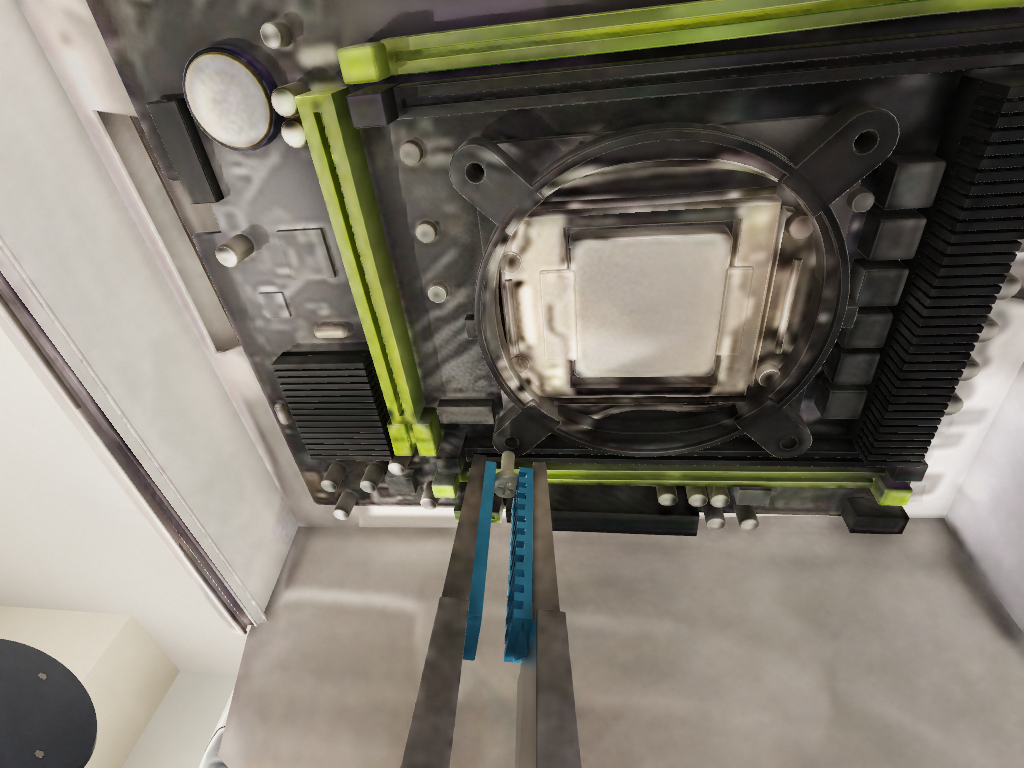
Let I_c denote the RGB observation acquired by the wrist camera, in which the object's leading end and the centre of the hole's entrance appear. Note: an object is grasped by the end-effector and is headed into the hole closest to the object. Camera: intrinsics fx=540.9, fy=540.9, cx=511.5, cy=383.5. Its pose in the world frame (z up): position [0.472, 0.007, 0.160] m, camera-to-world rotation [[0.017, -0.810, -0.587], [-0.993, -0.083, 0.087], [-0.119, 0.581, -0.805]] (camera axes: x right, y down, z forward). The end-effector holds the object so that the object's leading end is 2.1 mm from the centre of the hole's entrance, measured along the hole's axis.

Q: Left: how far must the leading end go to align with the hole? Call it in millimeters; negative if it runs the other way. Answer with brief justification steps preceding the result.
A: Leading end at [508, 455], hole at [511, 443]
Gap along the axis ≈ 2.1 mm
Pushed straight in, it lands at [509, 450]
Its miss has a component of 0.9 px left
Scale that way ≈ 3.28 px/mm
Offset = 0.9 / 3.28 = 0.3 mm
Final answer: -0.3
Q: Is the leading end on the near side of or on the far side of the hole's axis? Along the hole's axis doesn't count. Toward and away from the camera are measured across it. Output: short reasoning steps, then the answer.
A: Leading end at [508, 455], hole at [511, 443]
Gap along the axis ≈ 2.1 mm
Pushed straight in, it lands at [509, 450]
Its miss has a component of 7.9 px to the far side
Scale that way ≈ 2.42 px/mm
Offset = 7.9 / 2.42 = 3.3 mm
Final answer: Far side
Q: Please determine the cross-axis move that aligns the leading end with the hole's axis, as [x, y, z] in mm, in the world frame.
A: [3.2, -0.6, 0.0]
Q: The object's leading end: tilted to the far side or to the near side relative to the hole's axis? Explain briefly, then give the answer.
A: Leading end at [508, 455]
10 mm back along its center line: [506, 476]
If it were straight, that would be at [504, 478]
The difference has a component of 2.5 px to the near side
At about 2.44 px/mm, that's 2.5 / 2.44 = 1.0 mm
Its tail end leans asin(1.0 / 10) = 6° that way, so its leading end points to the far side
Final answer: Far side
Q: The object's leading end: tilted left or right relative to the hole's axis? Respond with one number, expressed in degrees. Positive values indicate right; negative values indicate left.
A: -4
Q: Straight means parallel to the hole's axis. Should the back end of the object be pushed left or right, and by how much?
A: Left, 4°
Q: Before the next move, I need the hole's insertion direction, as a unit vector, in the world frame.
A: [0.00, 0.00, -1.00]
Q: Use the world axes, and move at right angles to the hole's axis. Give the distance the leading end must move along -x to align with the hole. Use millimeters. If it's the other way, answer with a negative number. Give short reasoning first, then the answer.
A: Move right ≈ 0.3 mm, along [-0.12, -0.99, 0.00]
Move to the far side ≈ -3.2 mm, along [-0.99, 0.12, 0.00]
x: 0.3 × -0.12 + -3.2 × -0.99 = 3.1 mm
Final answer: -3.1
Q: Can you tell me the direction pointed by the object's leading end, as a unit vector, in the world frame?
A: [-0.10, 0.08, -0.99]
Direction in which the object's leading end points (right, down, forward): [0.04, -0.51, 0.86]
